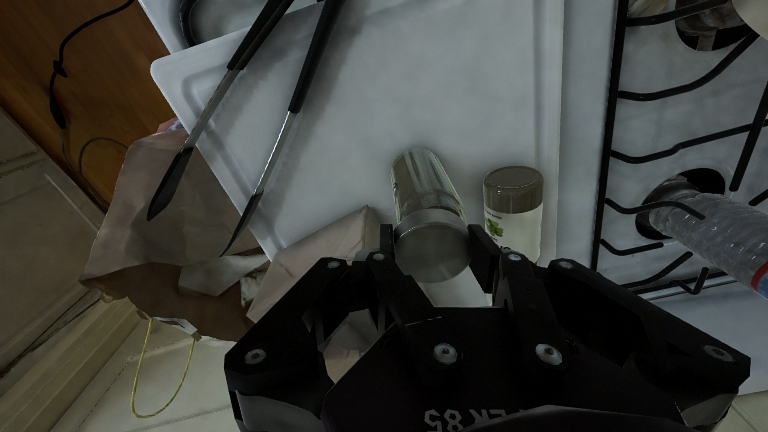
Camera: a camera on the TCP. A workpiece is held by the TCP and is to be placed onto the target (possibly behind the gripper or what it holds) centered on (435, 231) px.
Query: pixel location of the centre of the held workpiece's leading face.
[429, 241]
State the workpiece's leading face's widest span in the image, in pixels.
78
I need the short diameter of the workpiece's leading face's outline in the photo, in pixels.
61
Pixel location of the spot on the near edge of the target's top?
[427, 204]
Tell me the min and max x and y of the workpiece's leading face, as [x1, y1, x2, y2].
[390, 208, 468, 269]
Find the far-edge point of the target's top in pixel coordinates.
[442, 255]
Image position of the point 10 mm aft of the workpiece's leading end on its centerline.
[432, 252]
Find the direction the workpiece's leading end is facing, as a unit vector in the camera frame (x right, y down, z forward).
[-0.02, -0.55, 0.84]
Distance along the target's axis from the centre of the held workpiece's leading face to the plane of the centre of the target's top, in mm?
7.2 mm
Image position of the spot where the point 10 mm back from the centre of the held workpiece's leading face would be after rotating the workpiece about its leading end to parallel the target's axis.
[432, 251]
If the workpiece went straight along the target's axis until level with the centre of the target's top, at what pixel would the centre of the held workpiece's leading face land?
[427, 233]
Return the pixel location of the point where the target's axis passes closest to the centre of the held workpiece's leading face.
[437, 238]
